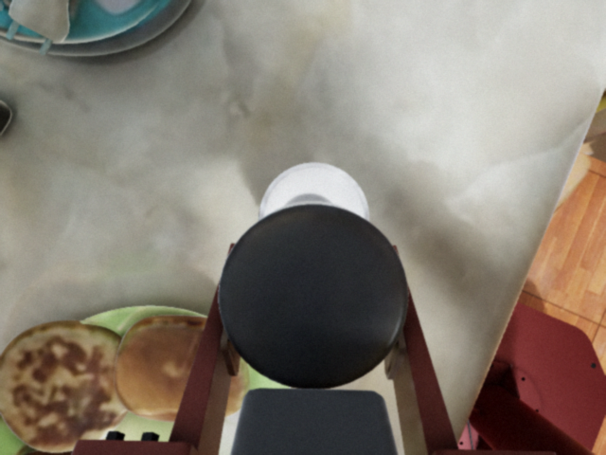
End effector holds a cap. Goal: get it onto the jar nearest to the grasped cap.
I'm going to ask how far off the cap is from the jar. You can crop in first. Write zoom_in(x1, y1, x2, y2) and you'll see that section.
zoom_in(130, 85, 500, 455)
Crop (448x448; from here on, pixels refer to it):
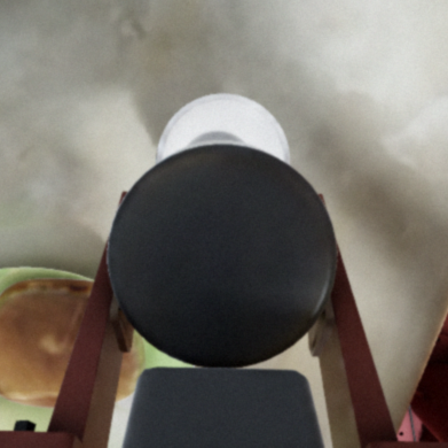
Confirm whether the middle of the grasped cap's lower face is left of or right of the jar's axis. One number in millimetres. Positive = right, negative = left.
-1.5
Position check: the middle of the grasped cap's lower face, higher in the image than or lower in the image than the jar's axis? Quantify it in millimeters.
Lower, 21.0 mm
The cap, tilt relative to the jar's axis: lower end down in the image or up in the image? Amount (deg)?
Up, 9°
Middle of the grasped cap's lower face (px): (220, 234)
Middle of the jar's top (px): (223, 159)
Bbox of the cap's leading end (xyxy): [127, 139, 315, 323]
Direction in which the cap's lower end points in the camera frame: [0.01, -0.12, 0.99]
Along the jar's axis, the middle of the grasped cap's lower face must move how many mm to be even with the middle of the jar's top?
Unclear when looking along the axis: probably 12 to 26 mm. A side view would help.
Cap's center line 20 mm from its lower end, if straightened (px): (223, 244)
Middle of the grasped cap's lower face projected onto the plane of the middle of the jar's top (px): (218, 227)
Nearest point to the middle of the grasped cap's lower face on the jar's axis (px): (226, 155)
